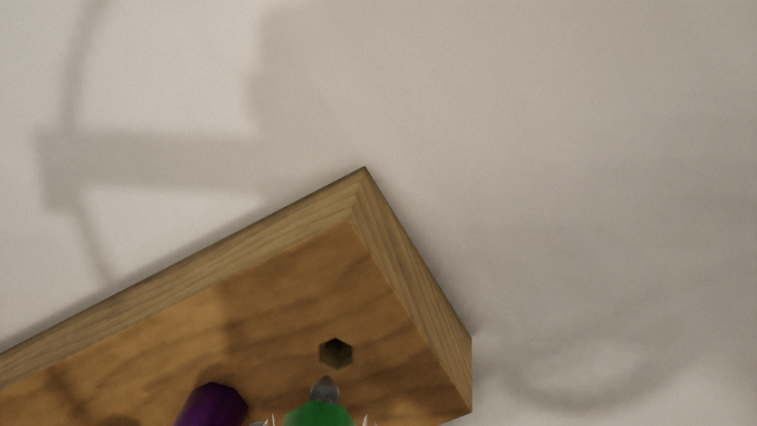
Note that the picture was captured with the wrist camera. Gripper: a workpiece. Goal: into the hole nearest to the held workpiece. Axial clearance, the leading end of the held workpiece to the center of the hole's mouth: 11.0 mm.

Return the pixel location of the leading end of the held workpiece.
(326, 379)
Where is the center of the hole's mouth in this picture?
(335, 354)
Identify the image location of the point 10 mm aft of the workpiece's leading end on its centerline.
(322, 412)
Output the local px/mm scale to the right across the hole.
5.6
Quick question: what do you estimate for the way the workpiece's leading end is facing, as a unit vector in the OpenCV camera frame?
[0.00, -0.30, 0.95]
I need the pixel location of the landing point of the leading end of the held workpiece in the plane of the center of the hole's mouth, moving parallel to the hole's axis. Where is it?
(336, 341)
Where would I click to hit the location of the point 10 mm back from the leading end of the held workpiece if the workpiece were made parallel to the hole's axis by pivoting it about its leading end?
(316, 419)
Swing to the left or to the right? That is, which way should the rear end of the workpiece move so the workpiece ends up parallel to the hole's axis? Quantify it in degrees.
left, 4°
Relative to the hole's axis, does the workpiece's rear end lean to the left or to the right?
right
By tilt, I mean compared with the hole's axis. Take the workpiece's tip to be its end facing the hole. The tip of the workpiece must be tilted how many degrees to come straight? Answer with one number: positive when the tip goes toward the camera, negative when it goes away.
+9°
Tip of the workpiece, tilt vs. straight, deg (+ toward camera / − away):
-9°
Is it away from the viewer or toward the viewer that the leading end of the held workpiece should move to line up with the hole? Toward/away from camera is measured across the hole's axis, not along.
away
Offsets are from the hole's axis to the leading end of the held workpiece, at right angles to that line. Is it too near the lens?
Yes
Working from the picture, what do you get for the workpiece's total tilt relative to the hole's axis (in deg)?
10°
